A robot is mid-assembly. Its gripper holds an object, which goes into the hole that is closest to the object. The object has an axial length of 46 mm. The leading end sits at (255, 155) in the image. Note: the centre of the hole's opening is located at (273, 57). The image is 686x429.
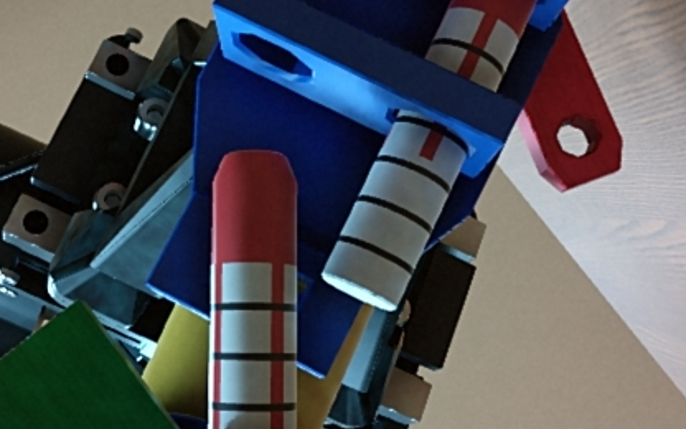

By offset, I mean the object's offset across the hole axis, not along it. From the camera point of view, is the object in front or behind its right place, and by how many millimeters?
In front, 7 mm

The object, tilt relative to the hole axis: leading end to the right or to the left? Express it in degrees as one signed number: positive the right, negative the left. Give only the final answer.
-25.7

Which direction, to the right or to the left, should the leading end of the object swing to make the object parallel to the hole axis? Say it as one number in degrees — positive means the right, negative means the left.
25.7

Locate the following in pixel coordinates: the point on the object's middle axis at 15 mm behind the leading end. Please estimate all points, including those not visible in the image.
(254, 295)

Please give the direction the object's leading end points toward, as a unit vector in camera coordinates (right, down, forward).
[0.01, -0.99, 0.15]

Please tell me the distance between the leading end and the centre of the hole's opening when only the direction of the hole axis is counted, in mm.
13

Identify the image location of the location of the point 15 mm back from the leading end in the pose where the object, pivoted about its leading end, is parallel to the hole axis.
(192, 280)

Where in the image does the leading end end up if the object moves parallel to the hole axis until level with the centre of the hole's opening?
(306, 55)
